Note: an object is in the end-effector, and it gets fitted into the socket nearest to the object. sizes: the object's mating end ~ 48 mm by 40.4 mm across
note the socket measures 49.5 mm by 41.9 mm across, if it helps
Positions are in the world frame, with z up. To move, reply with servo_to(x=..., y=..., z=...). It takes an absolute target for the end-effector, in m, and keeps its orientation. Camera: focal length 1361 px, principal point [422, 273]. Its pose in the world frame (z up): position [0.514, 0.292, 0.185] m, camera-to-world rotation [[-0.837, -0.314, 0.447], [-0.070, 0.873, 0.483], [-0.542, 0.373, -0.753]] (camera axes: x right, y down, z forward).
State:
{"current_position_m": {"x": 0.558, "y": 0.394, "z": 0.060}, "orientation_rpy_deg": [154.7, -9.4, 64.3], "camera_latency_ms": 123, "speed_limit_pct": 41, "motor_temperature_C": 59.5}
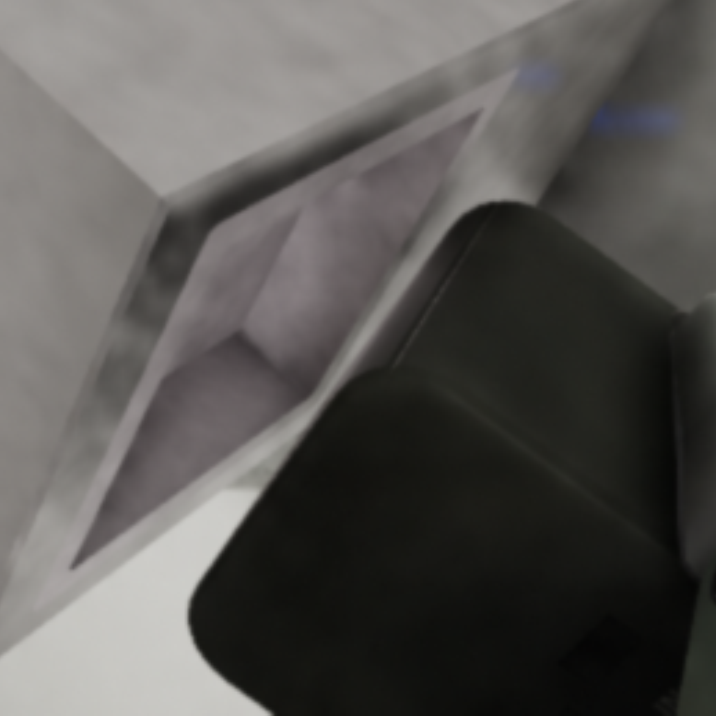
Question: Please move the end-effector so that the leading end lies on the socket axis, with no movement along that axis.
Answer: servo_to(x=0.555, y=0.388, z=0.066)

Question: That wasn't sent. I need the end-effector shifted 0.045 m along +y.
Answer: servo_to(x=0.558, y=0.439, z=0.060)

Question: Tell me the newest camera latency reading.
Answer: 123 ms
